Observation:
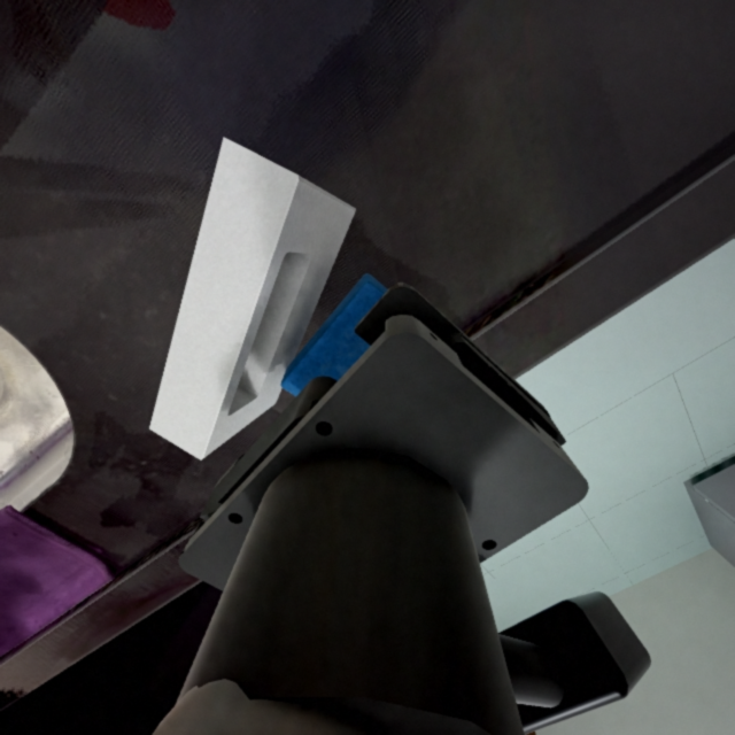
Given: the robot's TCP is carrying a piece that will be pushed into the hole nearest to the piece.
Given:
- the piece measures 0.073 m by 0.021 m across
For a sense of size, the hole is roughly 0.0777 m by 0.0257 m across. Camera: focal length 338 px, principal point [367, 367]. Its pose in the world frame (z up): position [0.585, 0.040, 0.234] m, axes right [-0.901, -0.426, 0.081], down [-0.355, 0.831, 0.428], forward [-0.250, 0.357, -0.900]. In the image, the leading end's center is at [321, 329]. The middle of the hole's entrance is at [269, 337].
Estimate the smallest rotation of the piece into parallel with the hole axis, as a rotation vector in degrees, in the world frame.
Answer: [5, 19, 14]
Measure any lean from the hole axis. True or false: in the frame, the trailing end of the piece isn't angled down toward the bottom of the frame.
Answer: False
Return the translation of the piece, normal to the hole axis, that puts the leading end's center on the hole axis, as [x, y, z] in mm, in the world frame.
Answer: [10.7, 4.1, 28.5]
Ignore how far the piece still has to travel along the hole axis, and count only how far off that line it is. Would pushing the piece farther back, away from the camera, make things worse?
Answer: Yes
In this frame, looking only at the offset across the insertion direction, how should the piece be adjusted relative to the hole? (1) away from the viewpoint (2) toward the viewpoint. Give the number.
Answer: 2
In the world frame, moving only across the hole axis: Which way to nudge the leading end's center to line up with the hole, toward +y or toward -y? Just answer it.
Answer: +y
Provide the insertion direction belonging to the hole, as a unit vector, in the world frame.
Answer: [0.94, 0.00, -0.35]
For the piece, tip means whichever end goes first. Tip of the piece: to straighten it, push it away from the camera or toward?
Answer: Away
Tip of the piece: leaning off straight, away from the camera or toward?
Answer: Toward
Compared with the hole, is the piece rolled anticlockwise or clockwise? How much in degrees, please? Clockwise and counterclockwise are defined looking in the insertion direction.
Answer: anticlockwise, 1°
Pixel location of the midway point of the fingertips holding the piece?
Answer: [373, 370]
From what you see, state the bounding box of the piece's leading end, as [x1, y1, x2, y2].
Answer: [278, 270, 367, 386]
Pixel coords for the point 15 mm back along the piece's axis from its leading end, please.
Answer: [344, 346]
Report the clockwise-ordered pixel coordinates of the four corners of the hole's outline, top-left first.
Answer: [285, 251], [313, 254], [257, 397], [226, 418]
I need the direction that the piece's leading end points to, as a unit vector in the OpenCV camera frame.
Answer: [-0.76, -0.56, -0.32]
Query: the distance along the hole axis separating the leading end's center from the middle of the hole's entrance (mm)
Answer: 12 mm
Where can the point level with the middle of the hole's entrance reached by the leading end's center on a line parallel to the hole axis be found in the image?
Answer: [301, 319]
